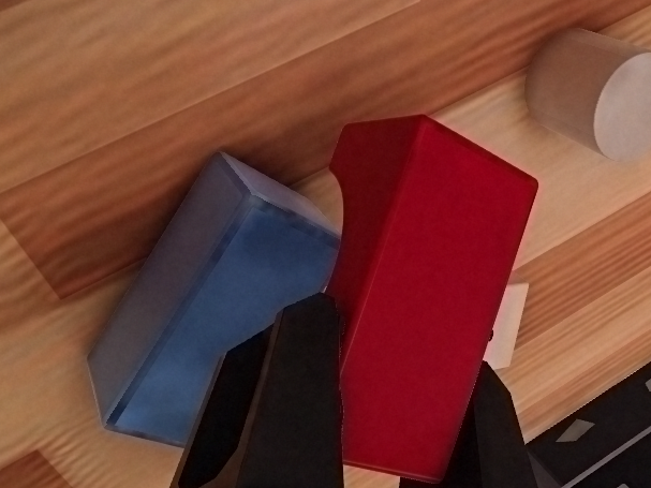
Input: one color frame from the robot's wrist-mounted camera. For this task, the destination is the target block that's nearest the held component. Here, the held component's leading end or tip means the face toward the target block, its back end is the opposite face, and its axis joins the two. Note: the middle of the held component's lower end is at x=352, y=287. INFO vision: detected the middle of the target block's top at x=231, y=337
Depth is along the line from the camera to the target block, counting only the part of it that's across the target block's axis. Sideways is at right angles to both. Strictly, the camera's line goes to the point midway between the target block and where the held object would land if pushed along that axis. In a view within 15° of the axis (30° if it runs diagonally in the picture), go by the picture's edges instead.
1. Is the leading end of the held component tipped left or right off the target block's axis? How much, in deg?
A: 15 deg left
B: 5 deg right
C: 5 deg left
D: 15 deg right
A
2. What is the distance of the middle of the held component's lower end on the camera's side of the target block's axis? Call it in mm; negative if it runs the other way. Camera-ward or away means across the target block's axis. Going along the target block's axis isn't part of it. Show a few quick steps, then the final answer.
Leading end at x=352, y=287, target block at x=231, y=337
Gap along the axis ≈ 12.5 mm
Pushed straight on, it lands at x=329, y=261
Its miss has a component of 8.2 px towards the camera
Scale that way ≈ 3.81 px/mm
Offset = 8.2 / 3.81 = 2.2 mm
Answer: +2.2
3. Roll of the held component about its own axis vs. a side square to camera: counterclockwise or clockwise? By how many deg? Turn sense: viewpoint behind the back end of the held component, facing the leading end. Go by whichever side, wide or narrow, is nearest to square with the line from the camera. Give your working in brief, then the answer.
Across its leading end, its midline runs from x=304, y=425 to x=398, y=153
Square to the camera, that would run from x=318, y=428 to x=385, y=147
So it's rolled about 6° clockwise
Answer: Clockwise, 6 deg
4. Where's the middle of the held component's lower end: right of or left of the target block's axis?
Right
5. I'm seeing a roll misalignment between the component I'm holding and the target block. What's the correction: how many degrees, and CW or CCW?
5° CW
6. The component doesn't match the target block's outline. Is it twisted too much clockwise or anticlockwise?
anticlockwise
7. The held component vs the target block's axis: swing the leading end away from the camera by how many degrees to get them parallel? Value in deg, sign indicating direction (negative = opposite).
-15
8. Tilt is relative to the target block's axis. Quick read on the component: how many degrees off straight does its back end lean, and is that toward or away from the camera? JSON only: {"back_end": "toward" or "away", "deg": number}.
{"back_end": "toward", "deg": 15}
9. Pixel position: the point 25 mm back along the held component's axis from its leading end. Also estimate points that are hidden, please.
x=420, y=303
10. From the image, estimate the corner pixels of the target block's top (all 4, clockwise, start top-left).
x=250, y=193, x=355, y=248, x=215, y=459, x=100, y=432
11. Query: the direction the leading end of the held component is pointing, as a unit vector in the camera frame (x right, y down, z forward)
[-0.57, -0.11, 0.81]
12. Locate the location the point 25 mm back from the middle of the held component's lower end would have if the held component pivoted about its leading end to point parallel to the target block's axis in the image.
x=407, y=350
